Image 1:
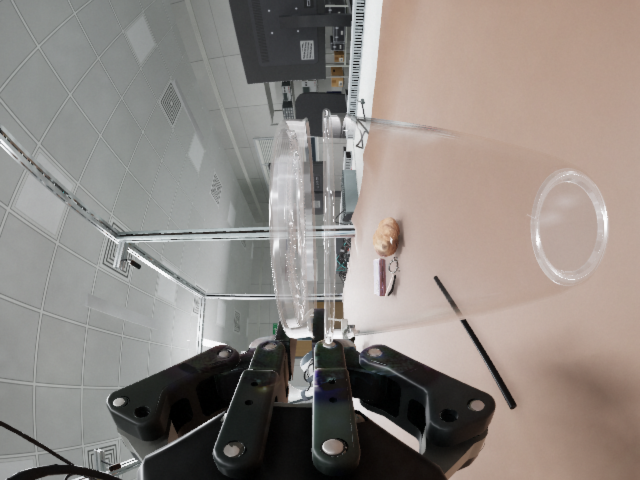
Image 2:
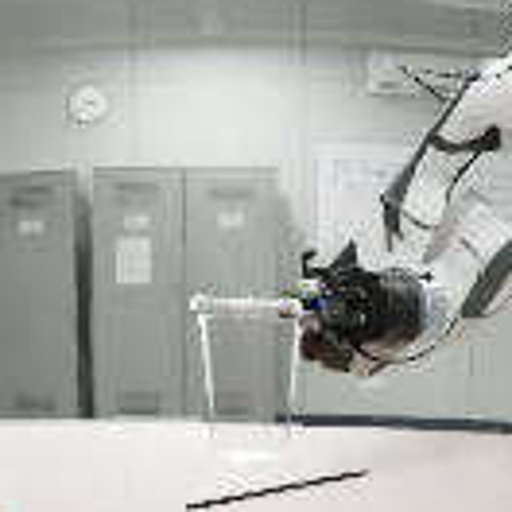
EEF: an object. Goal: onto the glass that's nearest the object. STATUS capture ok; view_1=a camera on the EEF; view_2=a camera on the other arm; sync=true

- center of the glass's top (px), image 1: [323, 227]
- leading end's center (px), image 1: [312, 227]
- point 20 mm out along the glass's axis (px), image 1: [276, 228]
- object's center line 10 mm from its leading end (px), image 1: [291, 228]
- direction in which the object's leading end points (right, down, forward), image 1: [1.00, -0.04, -0.02]
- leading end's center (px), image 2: [245, 310]
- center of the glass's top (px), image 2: [250, 315]
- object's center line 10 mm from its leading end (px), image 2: [245, 299]
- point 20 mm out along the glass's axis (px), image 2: [251, 294]
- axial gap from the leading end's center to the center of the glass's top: 5 mm
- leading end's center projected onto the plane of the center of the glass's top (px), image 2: [245, 315]
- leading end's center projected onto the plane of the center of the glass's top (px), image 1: [323, 227]
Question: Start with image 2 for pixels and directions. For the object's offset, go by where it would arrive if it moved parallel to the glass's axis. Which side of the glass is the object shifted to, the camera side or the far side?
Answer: The camera side, 10 mm.
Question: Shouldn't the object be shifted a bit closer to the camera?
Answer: No
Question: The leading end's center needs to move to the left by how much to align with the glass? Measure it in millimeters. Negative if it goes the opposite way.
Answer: -5
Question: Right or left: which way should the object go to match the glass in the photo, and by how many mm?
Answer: Right, 5 mm
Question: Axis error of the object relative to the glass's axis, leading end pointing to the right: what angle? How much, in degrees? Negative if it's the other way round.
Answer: -1
